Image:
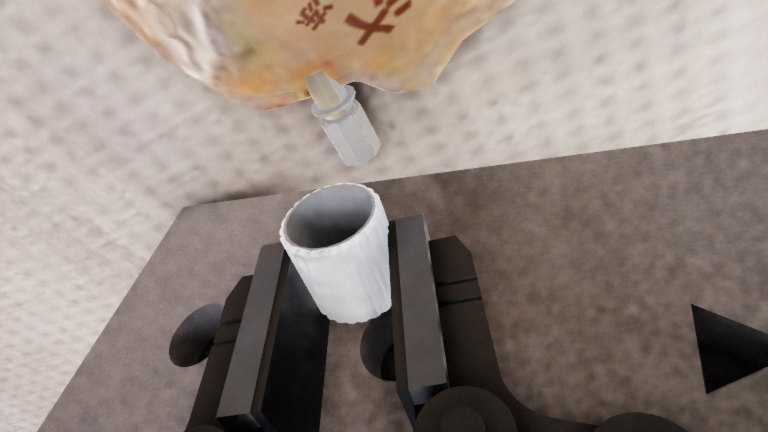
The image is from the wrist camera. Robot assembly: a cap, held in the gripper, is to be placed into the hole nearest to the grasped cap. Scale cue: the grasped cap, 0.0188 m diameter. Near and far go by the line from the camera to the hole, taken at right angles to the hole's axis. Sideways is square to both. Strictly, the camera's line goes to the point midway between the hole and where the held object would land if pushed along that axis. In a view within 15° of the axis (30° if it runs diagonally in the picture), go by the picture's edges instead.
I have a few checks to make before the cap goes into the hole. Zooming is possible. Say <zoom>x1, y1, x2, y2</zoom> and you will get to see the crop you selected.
<zoom>250, 180, 490, 420</zoom>
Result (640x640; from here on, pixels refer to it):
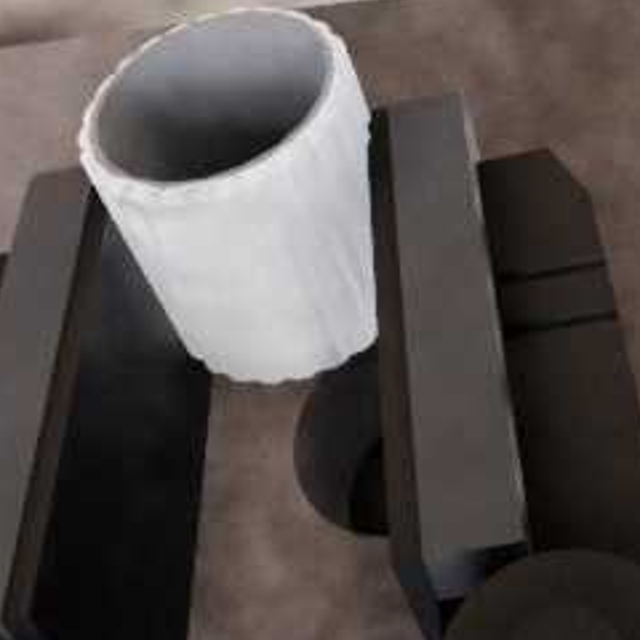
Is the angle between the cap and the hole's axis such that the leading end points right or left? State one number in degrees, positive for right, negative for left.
-8.3
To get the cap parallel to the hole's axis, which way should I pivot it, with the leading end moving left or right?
Right
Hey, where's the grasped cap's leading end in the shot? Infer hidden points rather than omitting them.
[300, 290]
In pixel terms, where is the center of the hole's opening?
[400, 423]
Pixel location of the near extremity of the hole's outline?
[462, 506]
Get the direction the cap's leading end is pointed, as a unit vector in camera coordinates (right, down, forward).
[0.26, 0.73, 0.64]
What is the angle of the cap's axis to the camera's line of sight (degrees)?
43.8 degrees
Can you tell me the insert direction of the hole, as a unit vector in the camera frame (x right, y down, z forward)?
[0.39, 0.65, 0.65]
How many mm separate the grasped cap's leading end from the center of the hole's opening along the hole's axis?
20 mm
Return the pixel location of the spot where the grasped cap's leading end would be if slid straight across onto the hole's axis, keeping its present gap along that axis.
[303, 293]
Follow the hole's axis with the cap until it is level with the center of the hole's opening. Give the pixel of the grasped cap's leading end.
[397, 421]
